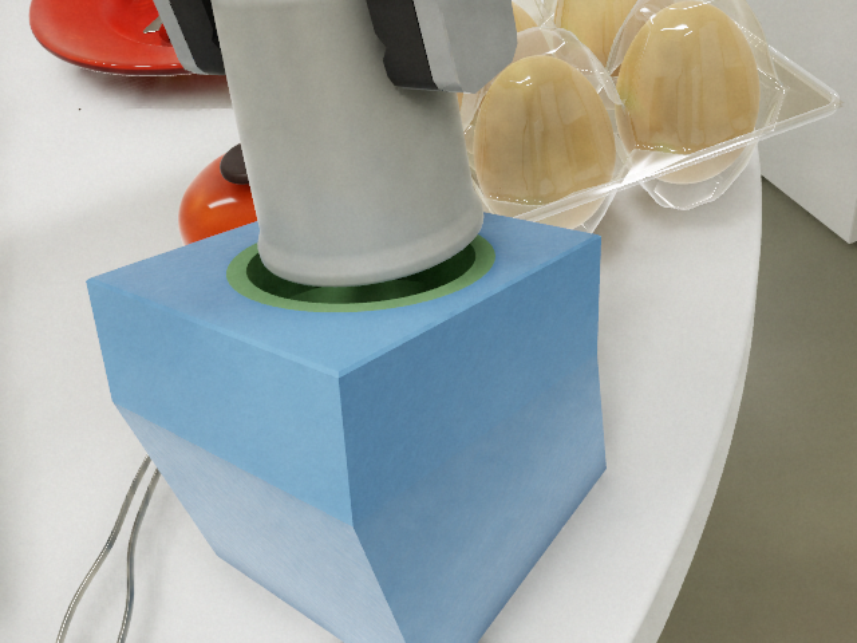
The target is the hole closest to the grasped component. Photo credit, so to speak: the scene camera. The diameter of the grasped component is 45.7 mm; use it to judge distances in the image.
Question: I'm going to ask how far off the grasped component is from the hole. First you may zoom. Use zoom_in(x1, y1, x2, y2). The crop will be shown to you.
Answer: zoom_in(230, 10, 660, 440)
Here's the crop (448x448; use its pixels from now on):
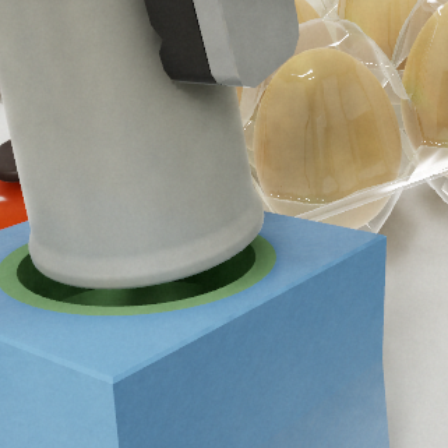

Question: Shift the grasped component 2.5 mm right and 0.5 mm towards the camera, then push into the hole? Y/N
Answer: No. That move goes the wrong way. Tilt the grasped component's rear end 6° right and 6° away from the camera, pivoting on its leading end. Move the grasped component 2.5 mm left and 0.5 mm towards the camera. Then guide it straight in.
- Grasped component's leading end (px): (147, 233)
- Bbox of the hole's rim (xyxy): [16, 222, 255, 306]
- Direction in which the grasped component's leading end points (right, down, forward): [0.15, 0.85, 0.51]
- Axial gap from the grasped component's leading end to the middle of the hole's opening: 5.1 mm
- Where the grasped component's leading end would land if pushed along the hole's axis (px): (149, 257)
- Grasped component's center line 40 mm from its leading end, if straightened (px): (131, 18)
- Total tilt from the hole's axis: 9°
